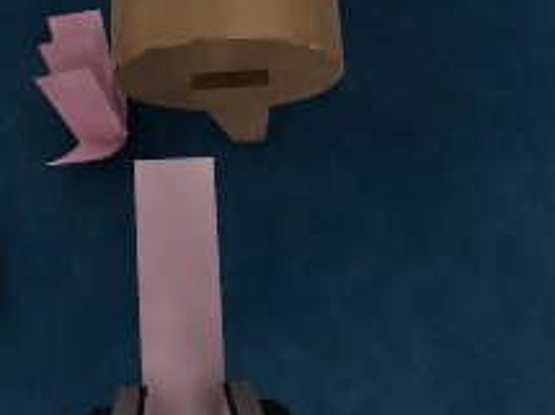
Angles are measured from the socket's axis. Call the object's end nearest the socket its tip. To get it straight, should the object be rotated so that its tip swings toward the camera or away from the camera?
Toward the camera
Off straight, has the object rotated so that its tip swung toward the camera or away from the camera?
Away from the camera
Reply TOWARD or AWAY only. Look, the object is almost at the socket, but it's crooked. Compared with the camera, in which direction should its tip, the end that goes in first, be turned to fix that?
TOWARD
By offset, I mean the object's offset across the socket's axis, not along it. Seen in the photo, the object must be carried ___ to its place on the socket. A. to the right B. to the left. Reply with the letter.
A
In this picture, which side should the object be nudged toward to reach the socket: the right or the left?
It should be nudged toward the right.
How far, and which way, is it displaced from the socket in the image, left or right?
15 mm left
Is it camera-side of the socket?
Yes.
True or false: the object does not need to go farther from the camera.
False
